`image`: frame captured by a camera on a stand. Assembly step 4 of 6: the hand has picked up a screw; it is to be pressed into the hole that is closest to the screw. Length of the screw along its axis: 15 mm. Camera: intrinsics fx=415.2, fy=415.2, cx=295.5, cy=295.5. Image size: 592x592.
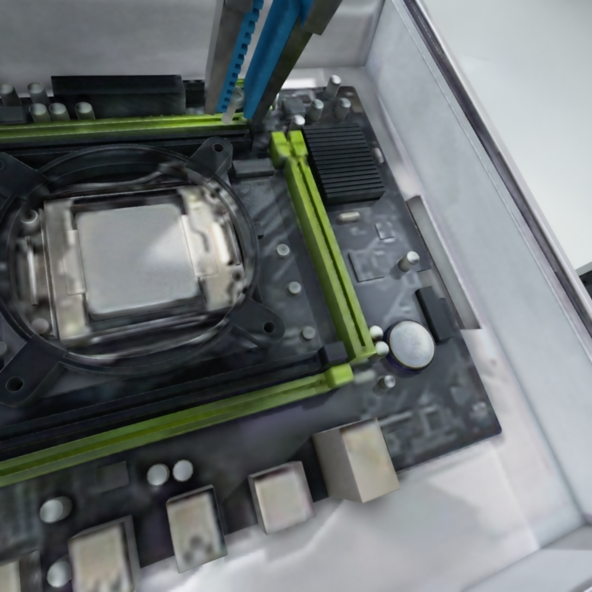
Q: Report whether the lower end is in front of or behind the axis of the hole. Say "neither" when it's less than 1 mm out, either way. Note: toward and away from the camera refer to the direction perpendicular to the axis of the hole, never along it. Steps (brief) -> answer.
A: Lower end at (226, 120), hole at (218, 147)
Gap along the axis ≈ 12.7 mm
Pushed straight in, it lands at (223, 143)
Its miss has a component of 4.7 px away from the viewer
Scale that way ≈ 1.92 px/mm
Offset = 4.7 / 1.92 = 2.4 mm
Answer: Behind
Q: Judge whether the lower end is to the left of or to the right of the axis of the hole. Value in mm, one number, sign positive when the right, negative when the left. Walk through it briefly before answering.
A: Lower end at (226, 120), hole at (218, 147)
Gap along the axis ≈ 12.7 mm
Pushed straight in, it lands at (223, 143)
Its miss has a component of 5.0 px to the right
Scale that way ≈ 2.49 px/mm
Offset = 5.0 / 2.49 = 2.0 mm
Answer: 2.0
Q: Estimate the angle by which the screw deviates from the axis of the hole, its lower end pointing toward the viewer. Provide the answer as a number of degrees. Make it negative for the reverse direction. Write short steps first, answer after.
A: If it were straight, the screw would be seen about 44° from end-on
It's seen about 40° from end-on
Its top leans 44 - 40 = 4° toward the viewer, so its lower end points away from the viewer
Answer: -4
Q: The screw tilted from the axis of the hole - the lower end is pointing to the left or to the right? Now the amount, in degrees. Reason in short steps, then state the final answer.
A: Lower end at (226, 120)
10 mm back along its center line: (231, 103)
If it were straight, that would be at (228, 100)
The difference has a component of 3.8 px to the right
At about 2.81 px/mm, that's 3.8 / 2.81 = 1.4 mm
Its top leans asin(1.4 / 10) = 8° that way, so its lower end points to the left
Answer: Left, 8°
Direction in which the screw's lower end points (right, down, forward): [-0.36, 0.27, 0.89]
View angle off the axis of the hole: 41°
